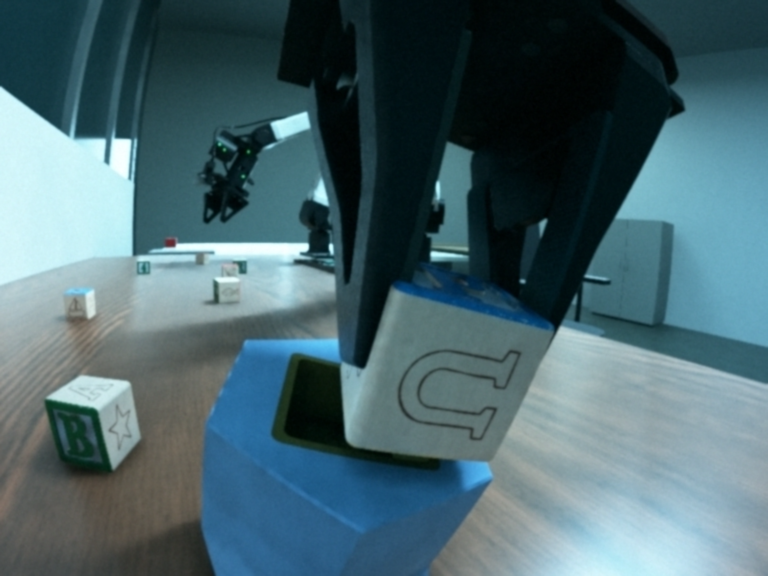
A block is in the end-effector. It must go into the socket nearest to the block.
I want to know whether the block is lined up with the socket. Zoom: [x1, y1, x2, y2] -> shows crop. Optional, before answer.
[250, 166, 660, 576]
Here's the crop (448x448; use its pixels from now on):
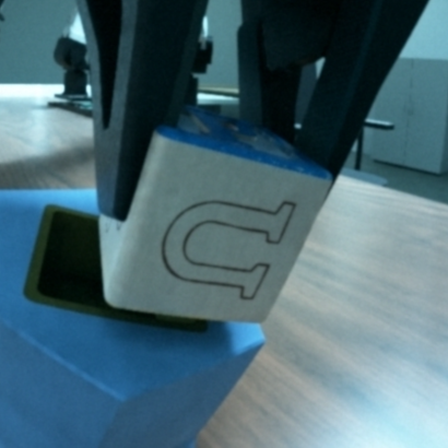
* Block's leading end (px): (174, 271)
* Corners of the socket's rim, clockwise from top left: (53, 209), (175, 237), (196, 324), (35, 294)
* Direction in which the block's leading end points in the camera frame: [-0.29, 0.93, 0.23]
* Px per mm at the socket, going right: 4.7
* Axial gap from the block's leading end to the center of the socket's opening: 5.8 mm
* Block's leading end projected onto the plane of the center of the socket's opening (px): (165, 292)

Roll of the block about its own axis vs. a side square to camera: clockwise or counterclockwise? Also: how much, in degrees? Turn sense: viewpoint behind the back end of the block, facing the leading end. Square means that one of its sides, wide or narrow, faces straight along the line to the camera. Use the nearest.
Counterclockwise, 22°

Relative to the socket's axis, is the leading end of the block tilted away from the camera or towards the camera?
Towards

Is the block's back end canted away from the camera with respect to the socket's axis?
Yes

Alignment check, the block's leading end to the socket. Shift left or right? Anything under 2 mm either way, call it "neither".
Left

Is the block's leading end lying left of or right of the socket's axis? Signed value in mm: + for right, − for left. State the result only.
11.7

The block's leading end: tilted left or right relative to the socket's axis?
Right

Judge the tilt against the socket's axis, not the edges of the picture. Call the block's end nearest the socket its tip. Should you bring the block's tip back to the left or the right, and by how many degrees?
The left, 2°

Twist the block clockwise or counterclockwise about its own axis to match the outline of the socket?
Clockwise

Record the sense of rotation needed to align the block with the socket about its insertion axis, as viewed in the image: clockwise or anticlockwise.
clockwise

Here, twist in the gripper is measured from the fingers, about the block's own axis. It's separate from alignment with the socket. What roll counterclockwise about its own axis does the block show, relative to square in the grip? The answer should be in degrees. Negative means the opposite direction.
-5

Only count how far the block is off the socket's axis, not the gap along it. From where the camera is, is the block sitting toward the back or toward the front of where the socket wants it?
front

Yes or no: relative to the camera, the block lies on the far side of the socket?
No
